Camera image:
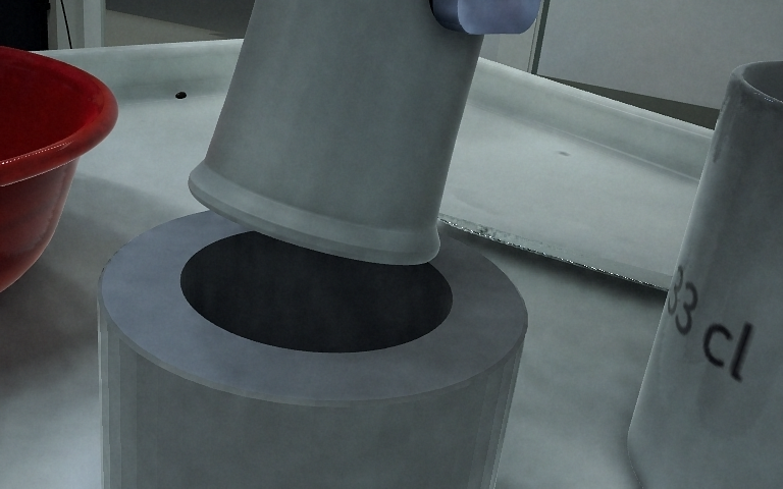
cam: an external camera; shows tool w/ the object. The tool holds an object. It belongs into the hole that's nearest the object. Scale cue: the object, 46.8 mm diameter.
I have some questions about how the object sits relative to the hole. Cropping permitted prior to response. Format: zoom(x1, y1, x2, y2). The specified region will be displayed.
zoom(10, 0, 490, 480)
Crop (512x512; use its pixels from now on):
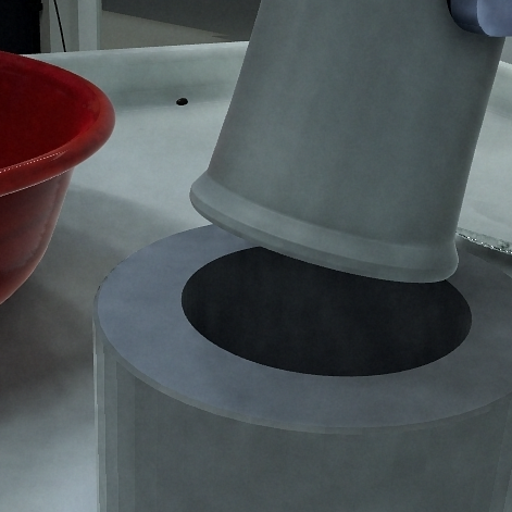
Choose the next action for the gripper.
Swing the object's top 11° left and 10° towards the camera, pivoting on its lower end. Shift the object 2 mm right and 3 mm towards the camera. Then push it straight in.
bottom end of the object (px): [324, 233]
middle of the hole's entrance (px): [329, 300]
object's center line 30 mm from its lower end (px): [373, 62]
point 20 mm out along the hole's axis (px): [339, 192]
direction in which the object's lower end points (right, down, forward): [-0.29, 0.93, 0.21]
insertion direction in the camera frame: [-0.11, 0.91, 0.40]
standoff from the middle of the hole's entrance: 11 mm
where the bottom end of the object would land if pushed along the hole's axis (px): [319, 291]
